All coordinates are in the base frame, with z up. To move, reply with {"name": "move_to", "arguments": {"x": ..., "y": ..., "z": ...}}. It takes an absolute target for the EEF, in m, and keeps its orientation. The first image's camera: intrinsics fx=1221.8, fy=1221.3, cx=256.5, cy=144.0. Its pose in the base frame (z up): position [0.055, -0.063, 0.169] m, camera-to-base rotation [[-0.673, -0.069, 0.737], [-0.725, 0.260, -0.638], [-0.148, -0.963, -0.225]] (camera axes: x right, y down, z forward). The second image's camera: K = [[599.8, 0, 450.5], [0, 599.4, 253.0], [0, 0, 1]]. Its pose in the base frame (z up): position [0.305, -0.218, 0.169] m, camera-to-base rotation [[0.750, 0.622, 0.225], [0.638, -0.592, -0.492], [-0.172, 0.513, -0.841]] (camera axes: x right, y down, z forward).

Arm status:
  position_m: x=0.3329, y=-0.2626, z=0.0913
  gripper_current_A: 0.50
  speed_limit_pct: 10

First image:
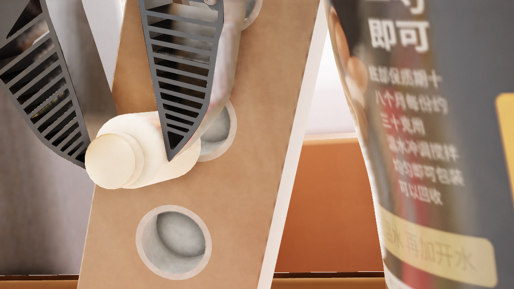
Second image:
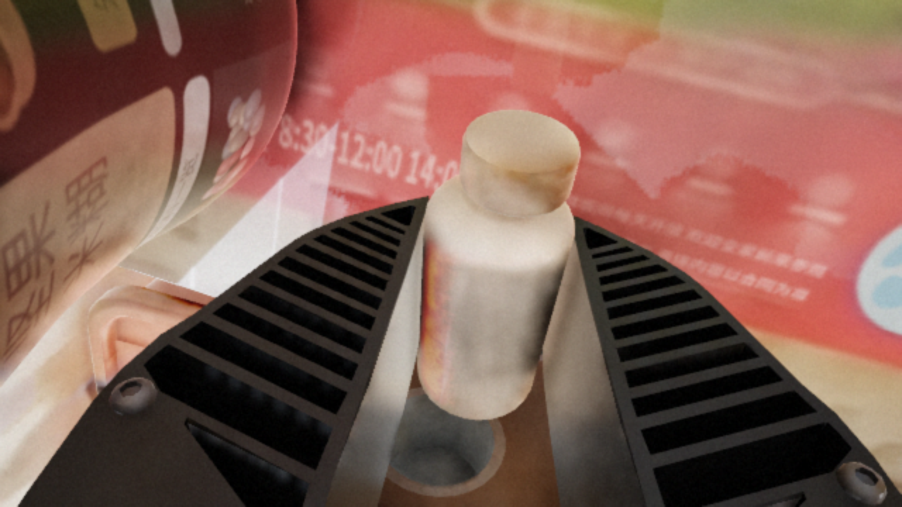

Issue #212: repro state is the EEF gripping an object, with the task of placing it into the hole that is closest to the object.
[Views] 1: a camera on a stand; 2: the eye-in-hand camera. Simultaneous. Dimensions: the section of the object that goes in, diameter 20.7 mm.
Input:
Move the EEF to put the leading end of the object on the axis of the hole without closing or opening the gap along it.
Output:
{"name": "move_to", "arguments": {"x": 0.3289, "y": -0.2654, "z": 0.0942}}
